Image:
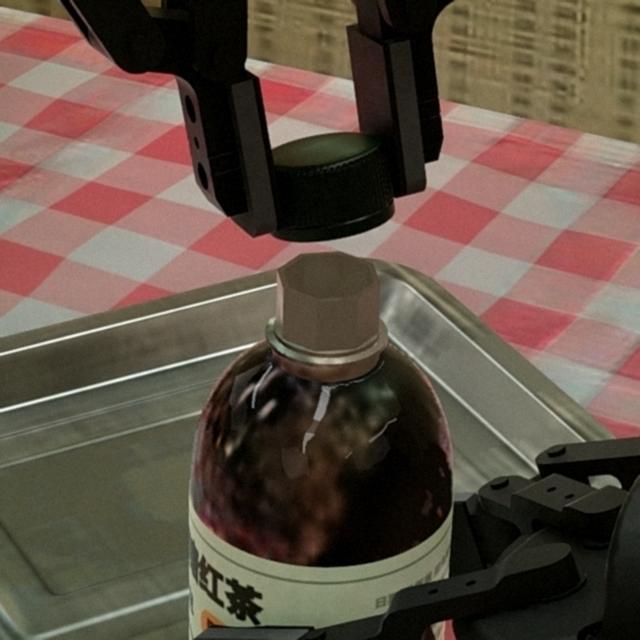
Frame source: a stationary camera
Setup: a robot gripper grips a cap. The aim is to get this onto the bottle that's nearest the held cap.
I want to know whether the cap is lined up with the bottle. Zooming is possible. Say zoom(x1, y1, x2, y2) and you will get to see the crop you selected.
zoom(200, 60, 450, 310)
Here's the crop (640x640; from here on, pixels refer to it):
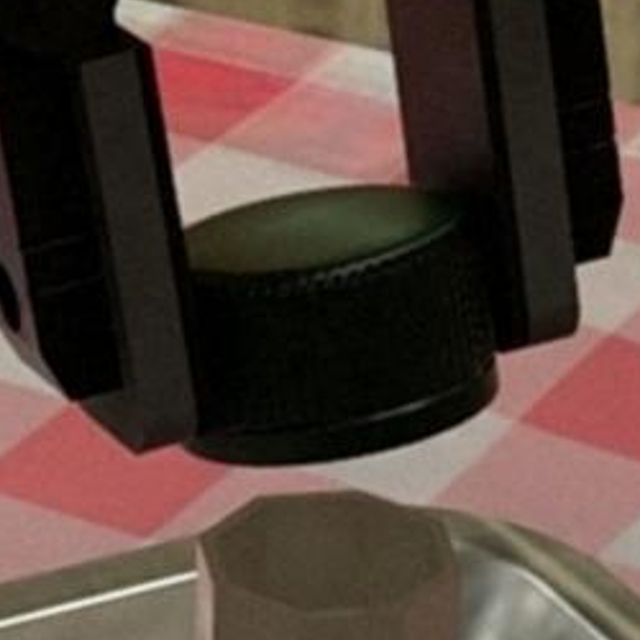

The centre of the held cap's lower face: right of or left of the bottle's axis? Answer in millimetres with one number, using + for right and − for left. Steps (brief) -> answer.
Lower end at [338, 412], bottle at [328, 552]
Gap along the axis ≈ 12.4 mm
Pushed straight on, it lands at [334, 533]
Its miss has a component of 5.3 px right
Scale that way ≈ 11.01 px/mm
Offset = 5.3 / 11.01 = 0.5 mm
Answer: 0.5

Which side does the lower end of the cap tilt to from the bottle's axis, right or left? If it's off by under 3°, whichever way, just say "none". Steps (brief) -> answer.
Lower end at [338, 412]
10 mm back along its center line: [320, 307]
If it were straight, that would be at [340, 314]
The difference has a component of 21.0 px left
At about 11.19 px/mm, that's 21.0 / 11.19 = 1.9 mm
Its top leans asin(1.9 / 10) = 11° that way, so its lower end points right
Answer: right

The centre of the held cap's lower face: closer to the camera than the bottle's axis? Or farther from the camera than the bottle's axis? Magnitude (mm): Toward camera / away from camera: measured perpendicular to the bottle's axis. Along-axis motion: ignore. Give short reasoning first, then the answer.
Lower end at [338, 412], bottle at [328, 552]
Gap along the axis ≈ 12.4 mm
Pushed straight on, it lands at [334, 533]
Its miss has a component of 19.7 px farther from the camera
Scale that way ≈ 5.42 px/mm
Offset = 19.7 / 5.42 = 3.6 mm
Answer: farther, 3.6 mm

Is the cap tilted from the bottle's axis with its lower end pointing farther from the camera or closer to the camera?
closer

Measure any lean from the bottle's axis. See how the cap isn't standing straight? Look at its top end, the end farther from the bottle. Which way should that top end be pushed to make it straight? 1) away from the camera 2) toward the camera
2

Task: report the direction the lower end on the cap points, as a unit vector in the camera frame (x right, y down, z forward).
[0.16, 0.93, 0.33]

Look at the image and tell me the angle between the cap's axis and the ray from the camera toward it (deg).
73°

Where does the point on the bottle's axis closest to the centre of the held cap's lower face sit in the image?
[332, 432]

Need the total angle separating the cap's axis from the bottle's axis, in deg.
15°
